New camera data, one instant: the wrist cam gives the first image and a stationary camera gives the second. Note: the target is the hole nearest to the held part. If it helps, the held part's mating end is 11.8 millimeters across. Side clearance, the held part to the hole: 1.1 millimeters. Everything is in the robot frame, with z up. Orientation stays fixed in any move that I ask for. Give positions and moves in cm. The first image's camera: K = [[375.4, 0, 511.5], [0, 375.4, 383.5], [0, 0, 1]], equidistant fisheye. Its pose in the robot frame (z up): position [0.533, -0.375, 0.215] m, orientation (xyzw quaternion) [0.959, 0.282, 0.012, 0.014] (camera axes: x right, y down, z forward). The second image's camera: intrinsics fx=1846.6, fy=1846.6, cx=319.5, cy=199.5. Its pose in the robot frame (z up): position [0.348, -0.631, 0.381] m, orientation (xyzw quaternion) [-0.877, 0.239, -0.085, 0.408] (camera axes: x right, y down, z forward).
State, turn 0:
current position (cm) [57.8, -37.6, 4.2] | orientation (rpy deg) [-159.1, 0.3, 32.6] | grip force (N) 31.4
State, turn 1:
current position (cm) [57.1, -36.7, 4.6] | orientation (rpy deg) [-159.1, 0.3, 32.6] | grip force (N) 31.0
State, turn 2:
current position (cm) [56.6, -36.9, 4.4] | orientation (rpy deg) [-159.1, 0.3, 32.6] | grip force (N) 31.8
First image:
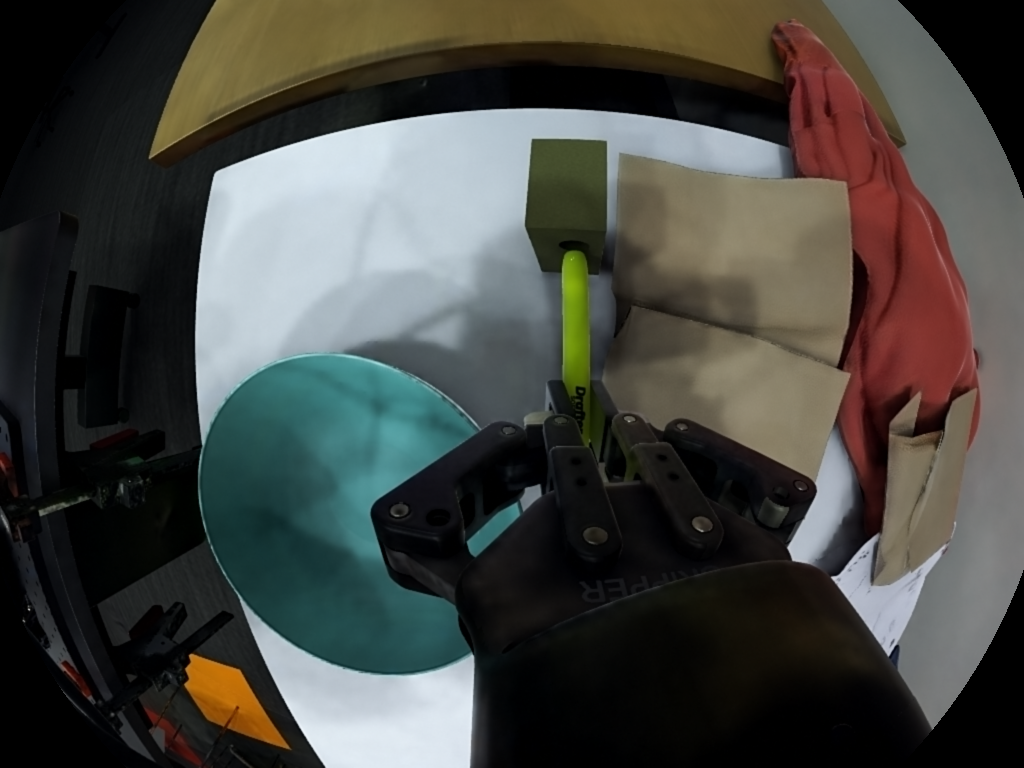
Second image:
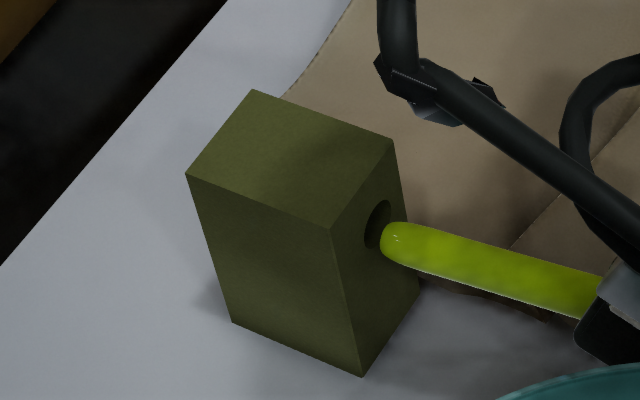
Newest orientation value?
[-159.1, 0.3, 32.6]

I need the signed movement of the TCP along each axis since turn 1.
[-0.5, -0.2, -0.2]
